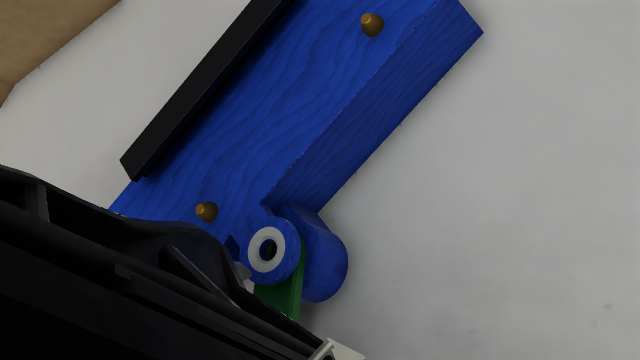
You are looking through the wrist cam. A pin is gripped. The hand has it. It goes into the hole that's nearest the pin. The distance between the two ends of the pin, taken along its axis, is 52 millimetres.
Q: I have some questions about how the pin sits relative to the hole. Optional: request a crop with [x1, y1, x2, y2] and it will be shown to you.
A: [200, 220, 340, 360]
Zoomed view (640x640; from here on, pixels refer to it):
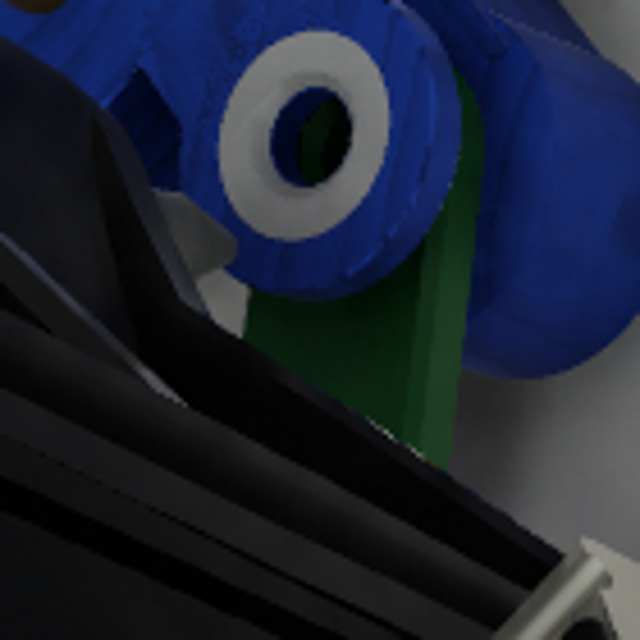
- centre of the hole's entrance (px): (302, 134)
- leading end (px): (224, 249)
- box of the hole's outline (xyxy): [256, 78, 348, 190]
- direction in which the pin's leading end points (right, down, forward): [0.51, 0.19, 0.84]
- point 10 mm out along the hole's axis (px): (219, 107)
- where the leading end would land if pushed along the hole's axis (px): (288, 266)
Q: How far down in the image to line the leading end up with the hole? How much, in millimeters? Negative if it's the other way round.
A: -9.7
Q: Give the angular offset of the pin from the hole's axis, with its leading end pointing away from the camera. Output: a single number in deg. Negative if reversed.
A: 4
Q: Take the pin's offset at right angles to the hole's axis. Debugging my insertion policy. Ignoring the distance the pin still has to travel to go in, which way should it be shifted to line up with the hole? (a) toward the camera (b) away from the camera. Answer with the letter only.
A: b
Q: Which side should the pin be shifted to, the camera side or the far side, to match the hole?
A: The far side, 2.4 mm.
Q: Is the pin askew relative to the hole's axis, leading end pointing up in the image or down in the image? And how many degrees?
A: up, 5 deg
